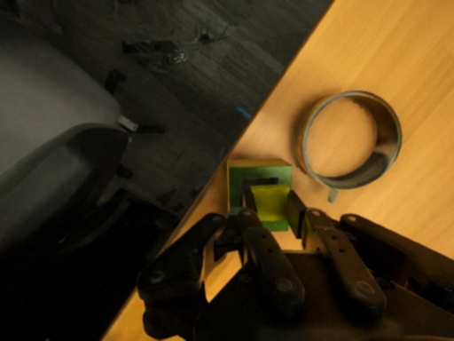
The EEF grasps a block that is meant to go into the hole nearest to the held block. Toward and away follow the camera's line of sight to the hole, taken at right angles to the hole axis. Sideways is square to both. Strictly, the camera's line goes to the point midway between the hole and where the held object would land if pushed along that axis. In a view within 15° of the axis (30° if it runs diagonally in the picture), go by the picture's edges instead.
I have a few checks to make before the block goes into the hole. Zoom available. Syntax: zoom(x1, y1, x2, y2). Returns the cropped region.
zoom(210, 140, 310, 240)
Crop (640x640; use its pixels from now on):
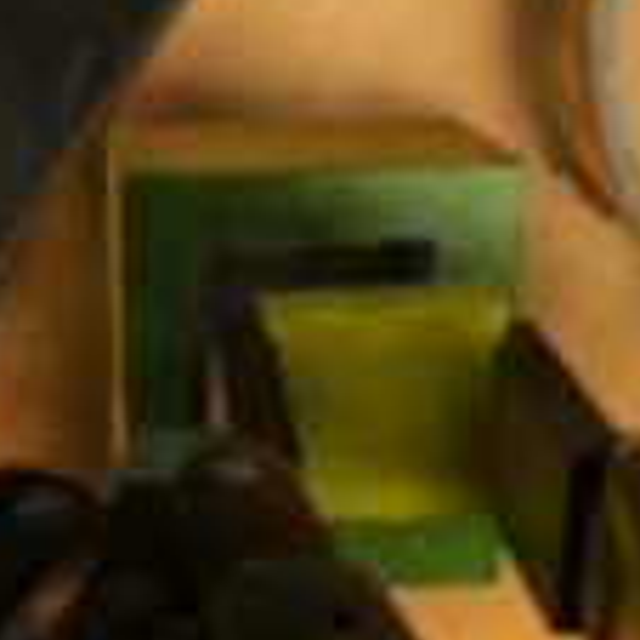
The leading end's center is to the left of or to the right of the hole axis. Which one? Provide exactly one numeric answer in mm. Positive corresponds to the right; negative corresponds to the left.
3.6
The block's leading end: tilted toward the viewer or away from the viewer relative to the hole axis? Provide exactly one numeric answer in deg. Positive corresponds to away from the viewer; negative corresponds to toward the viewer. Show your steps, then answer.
Leading end at [358, 380]
10 mm back along its center line: [371, 404]
If it were straight, that would be at [375, 410]
The difference has a component of 7.0 px toward the viewer
At about 7.36 px/mm, that's 7.0 / 7.36 = 1.0 mm
Its tail end leans asin(1.0 / 10) = 6° that way, so its leading end points away from the viewer
Answer: 6
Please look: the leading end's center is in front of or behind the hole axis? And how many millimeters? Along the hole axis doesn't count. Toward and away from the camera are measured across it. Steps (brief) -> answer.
Leading end at [358, 380], hole at [309, 348]
Gap along the axis ≈ 4.4 mm
Pushed straight in, it lands at [350, 367]
Its miss has a component of 36.8 px away from the viewer
Scale that way ≈ 6.88 px/mm
Offset = 36.8 / 6.88 = 5.3 mm
Answer: Behind, 5.3 mm
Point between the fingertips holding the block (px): [362, 384]
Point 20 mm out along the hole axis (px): [340, 407]
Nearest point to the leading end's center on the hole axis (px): [315, 360]
